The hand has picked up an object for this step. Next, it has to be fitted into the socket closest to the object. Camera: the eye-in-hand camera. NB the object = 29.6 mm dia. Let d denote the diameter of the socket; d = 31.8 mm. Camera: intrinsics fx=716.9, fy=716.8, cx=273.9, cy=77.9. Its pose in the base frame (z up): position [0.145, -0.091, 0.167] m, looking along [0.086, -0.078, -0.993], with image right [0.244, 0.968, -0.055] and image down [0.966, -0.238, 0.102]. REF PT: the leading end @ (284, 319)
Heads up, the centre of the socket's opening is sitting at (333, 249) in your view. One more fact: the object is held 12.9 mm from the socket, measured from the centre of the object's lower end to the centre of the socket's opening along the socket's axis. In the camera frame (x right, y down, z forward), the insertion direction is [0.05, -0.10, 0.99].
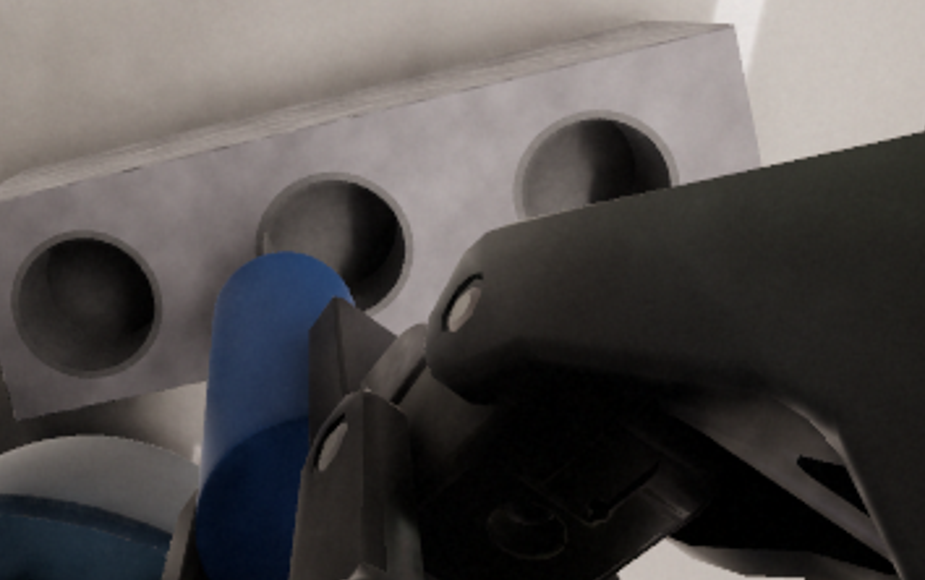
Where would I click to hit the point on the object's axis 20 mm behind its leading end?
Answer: (290, 367)

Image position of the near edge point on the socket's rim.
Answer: (335, 180)

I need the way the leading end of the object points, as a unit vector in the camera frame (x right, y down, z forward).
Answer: [-0.05, -0.10, 0.99]

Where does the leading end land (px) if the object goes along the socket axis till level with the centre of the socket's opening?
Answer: (286, 294)

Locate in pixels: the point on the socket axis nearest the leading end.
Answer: (335, 270)

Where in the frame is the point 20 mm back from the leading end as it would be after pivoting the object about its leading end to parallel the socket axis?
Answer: (279, 367)

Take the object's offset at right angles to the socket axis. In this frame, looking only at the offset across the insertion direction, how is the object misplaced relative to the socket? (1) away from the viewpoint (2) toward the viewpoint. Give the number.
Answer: 1

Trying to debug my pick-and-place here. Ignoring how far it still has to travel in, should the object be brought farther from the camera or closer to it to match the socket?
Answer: Closer

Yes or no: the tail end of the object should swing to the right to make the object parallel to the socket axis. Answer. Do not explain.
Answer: No

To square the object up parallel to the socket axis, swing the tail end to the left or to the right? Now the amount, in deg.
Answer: 6° left

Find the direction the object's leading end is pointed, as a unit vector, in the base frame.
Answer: [-0.02, -0.10, -0.99]

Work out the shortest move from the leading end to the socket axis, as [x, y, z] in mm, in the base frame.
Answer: [-7.8, 12.9, 0.0]

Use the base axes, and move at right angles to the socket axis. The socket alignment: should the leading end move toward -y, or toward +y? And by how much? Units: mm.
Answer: 13 mm +y
